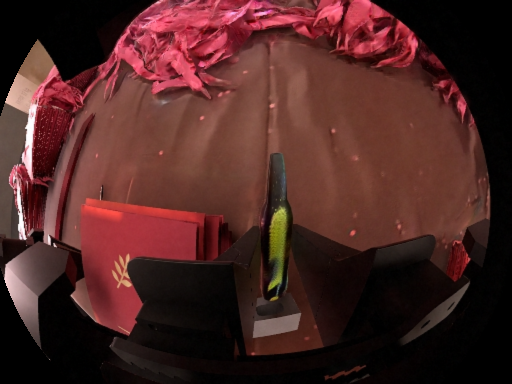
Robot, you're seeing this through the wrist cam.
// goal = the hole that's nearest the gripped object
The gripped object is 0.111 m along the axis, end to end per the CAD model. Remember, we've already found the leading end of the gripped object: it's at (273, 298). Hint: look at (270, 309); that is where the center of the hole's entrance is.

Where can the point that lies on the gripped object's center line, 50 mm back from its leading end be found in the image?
(275, 253)
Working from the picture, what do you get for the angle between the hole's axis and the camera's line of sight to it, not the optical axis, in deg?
41 deg
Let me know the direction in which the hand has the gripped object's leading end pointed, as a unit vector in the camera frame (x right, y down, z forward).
[0.03, 0.92, 0.38]
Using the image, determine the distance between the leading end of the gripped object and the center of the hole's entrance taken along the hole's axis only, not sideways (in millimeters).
1.0 mm
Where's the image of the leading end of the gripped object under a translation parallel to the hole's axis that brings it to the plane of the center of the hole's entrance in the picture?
(273, 299)
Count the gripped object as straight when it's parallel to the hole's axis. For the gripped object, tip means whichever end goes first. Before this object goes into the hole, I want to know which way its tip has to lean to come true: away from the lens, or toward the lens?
Toward the lens
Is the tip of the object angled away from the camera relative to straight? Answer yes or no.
yes
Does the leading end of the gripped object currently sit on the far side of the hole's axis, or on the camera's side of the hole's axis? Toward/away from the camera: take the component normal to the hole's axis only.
far side
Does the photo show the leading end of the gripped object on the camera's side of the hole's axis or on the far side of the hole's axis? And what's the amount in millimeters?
far side, 11.3 mm
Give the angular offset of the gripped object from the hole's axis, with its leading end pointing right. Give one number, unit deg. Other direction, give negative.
0
